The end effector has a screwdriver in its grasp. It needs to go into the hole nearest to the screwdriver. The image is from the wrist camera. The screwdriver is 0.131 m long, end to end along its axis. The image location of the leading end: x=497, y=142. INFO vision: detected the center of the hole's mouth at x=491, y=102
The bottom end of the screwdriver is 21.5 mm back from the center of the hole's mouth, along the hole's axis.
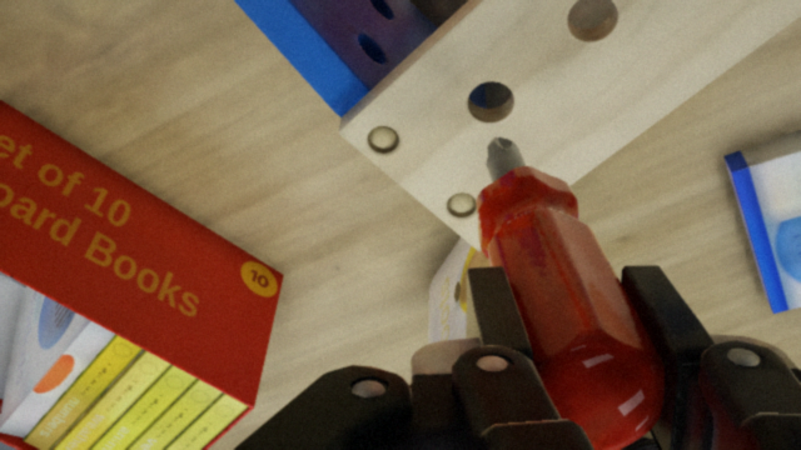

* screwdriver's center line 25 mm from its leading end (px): x=508, y=172
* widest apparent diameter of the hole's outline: 46 px
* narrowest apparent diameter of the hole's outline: 40 px
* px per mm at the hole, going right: 3.2
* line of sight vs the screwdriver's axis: 21°
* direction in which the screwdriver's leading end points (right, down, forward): [-0.02, -0.41, 0.91]
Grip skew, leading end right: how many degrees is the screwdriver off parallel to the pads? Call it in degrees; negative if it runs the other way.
-1
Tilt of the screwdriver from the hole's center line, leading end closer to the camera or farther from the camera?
farther
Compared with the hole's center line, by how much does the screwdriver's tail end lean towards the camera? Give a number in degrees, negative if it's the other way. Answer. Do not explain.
12
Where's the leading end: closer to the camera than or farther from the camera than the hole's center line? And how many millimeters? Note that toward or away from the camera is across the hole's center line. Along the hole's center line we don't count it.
1.9 mm farther
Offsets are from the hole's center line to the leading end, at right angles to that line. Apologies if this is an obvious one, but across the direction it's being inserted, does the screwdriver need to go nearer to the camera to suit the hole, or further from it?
nearer
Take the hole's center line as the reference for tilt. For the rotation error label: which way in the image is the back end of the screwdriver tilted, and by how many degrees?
Right, 5°
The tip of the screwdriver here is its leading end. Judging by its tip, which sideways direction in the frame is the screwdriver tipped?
Left
